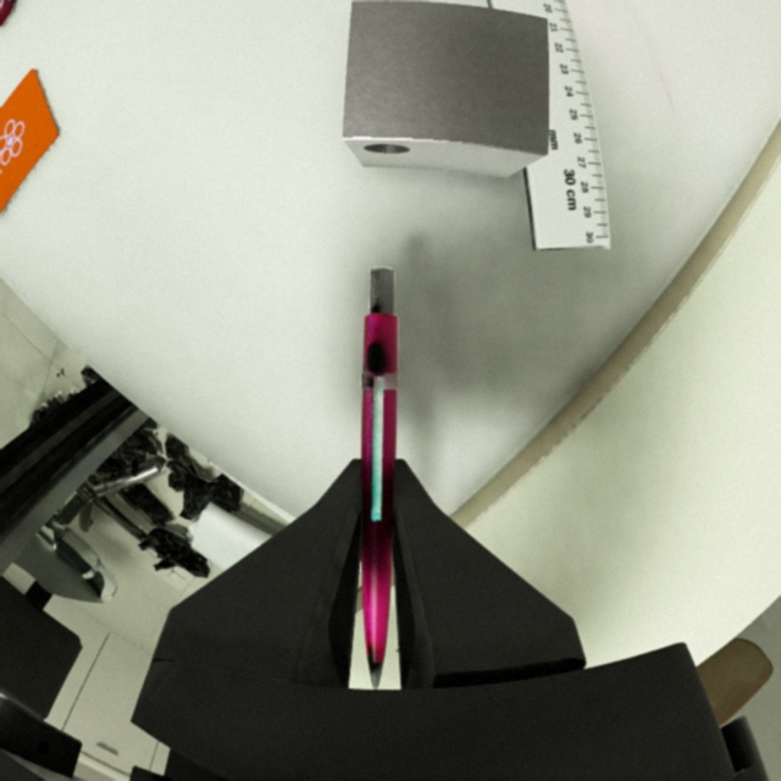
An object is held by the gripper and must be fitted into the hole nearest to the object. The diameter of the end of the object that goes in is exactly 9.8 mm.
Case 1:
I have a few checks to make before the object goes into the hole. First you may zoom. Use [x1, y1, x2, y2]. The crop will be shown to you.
[250, 40, 620, 410]
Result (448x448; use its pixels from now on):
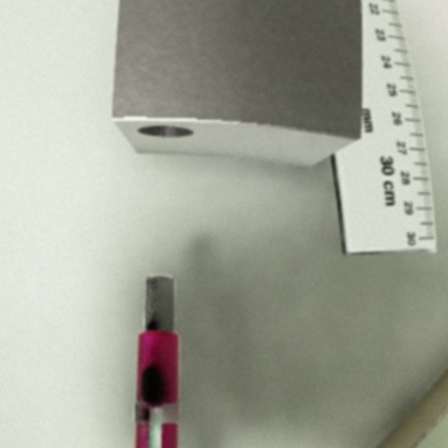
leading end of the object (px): [160, 277]
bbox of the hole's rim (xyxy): [137, 125, 193, 137]
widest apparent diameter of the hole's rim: 57 px
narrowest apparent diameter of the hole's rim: 11 px
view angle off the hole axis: 77.8°
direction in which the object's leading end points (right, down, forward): [0.02, -1.00, -0.07]
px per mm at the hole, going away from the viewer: 0.9
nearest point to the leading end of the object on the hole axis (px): [159, 276]
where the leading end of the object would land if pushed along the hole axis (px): [167, 129]
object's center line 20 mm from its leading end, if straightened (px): [157, 360]
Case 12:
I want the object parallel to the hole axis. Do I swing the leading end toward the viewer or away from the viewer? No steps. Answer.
toward
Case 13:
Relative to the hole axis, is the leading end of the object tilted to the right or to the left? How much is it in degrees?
0.7° left
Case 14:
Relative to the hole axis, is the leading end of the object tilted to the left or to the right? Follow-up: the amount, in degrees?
0.7° left
